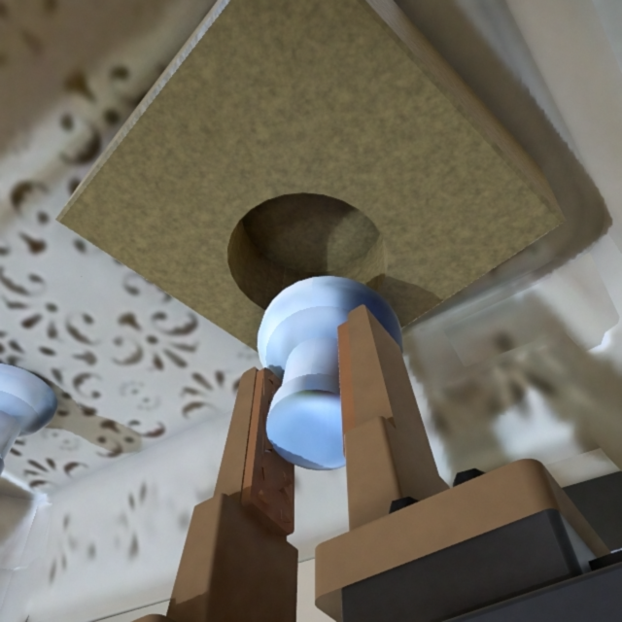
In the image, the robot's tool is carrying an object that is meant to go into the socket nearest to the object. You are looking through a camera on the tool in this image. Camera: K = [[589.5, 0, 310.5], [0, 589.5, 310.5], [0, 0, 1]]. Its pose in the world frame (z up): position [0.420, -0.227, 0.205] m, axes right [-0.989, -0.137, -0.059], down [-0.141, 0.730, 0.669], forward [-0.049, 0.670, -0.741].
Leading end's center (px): [330, 340]
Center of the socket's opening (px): [307, 263]
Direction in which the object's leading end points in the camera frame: [0.10, -0.47, 0.88]
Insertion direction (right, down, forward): [0.06, -0.67, 0.74]
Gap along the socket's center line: 11.6 mm

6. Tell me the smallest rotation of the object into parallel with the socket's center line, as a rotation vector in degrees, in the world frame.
[-13, -5, 0]

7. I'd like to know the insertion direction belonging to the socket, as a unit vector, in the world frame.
[0.00, 0.00, -1.00]

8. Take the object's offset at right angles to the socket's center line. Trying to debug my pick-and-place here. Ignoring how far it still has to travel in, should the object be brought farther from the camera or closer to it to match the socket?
Closer

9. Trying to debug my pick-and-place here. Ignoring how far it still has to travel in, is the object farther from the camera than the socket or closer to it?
Farther

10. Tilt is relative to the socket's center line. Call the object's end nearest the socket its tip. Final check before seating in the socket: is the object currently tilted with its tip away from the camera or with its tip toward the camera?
It is tilted with its tip 13.5° away from the camera.

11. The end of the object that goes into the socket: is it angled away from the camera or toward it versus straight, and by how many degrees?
Away from the camera, 13.5°

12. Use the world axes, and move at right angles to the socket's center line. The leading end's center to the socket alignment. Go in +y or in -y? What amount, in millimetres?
12.9 mm -y

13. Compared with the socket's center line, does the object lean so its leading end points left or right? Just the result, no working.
Right

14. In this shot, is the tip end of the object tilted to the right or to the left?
It's tilted to the right.

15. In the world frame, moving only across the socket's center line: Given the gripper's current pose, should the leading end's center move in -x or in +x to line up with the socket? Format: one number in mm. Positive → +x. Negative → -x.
+8.1
